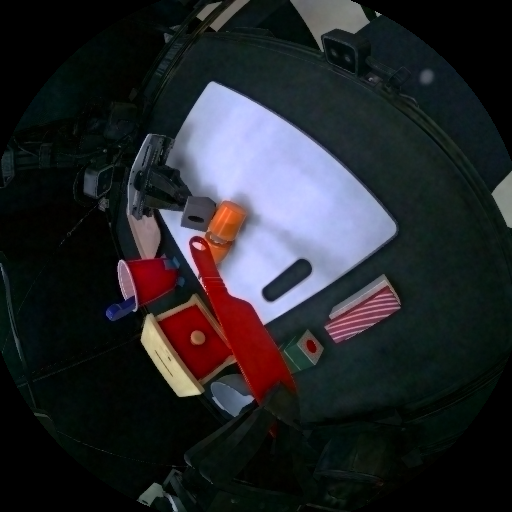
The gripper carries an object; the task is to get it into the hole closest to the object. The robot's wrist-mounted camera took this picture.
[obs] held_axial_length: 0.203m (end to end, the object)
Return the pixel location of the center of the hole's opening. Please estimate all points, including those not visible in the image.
(196, 219)
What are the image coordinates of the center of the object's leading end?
(195, 237)
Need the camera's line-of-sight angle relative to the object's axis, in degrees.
41
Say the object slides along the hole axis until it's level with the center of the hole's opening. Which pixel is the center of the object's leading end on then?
(195, 217)
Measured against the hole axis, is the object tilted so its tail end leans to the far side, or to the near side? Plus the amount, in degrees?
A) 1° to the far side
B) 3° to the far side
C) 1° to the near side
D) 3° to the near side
B
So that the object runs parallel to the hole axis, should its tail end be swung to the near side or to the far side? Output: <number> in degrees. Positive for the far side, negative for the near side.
-3
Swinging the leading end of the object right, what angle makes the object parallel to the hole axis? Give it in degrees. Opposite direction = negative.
+14
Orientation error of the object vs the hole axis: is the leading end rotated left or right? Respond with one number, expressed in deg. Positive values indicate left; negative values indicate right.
+14
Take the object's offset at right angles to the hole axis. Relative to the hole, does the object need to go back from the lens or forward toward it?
Back from the lens, 3.4 mm.
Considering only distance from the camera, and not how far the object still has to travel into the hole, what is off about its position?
It is too close to the camera
